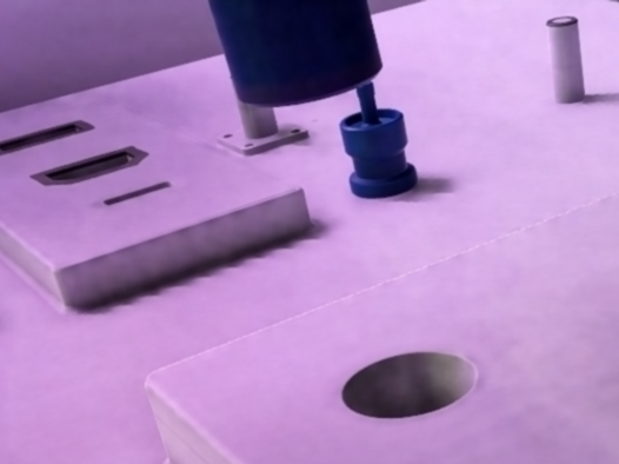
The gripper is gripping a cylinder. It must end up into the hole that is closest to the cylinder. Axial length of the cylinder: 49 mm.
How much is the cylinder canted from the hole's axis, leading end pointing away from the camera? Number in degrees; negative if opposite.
-1.0
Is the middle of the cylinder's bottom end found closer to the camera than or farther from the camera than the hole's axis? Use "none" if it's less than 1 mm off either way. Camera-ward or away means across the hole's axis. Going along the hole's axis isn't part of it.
closer
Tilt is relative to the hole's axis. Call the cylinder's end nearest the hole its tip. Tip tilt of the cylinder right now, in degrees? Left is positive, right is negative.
-3.0°
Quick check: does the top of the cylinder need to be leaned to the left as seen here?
No.
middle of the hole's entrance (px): (409, 382)
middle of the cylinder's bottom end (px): (311, 85)
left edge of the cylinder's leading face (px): (238, 101)
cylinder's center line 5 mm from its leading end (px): (298, 37)
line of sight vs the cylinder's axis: 77.6°
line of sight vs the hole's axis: 62.6°
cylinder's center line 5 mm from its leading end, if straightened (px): (301, 37)
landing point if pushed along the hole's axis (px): (378, 394)
